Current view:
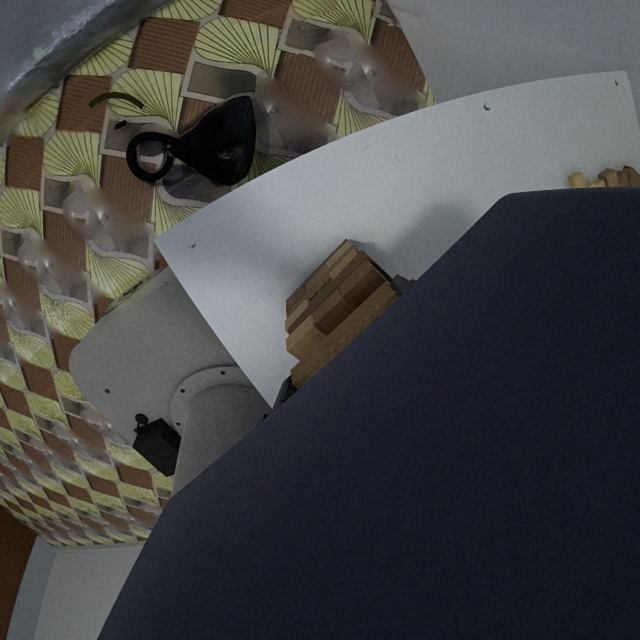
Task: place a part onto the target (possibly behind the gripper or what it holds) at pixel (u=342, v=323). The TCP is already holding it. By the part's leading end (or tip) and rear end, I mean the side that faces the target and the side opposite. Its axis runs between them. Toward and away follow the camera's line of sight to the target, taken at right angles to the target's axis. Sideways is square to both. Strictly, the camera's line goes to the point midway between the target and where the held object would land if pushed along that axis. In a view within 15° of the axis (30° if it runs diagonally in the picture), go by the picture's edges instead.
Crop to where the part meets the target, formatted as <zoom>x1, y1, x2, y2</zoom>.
<zoom>250, 250, 420, 420</zoom>
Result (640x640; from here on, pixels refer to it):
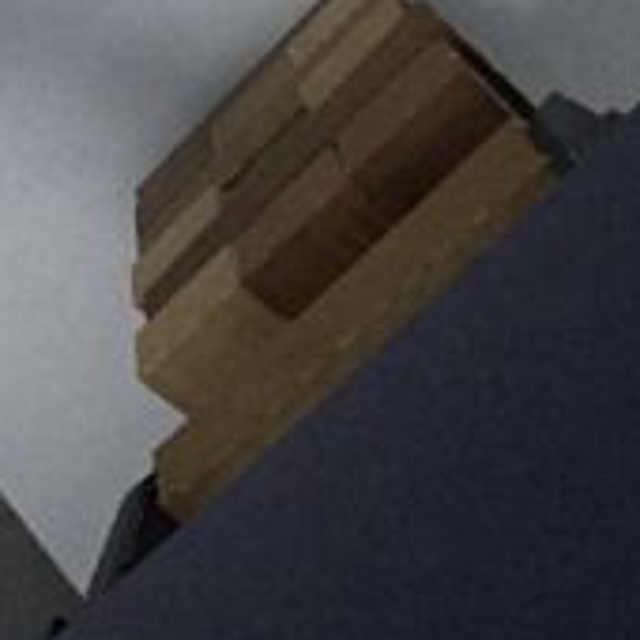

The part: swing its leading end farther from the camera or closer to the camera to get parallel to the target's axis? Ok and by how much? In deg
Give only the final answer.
1° farther

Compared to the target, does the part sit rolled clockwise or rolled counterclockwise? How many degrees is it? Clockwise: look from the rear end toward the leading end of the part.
1° clockwise

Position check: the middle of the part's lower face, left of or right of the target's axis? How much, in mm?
0.5 mm right
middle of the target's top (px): (348, 276)
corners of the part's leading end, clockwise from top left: (148, 452), (511, 113), (611, 219), (261, 529)
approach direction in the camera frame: [-0.13, -0.45, 0.88]
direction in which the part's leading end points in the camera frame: [-0.13, -0.47, 0.87]
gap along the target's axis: 15.3 mm
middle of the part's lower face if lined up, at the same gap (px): (370, 330)
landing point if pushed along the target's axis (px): (355, 284)
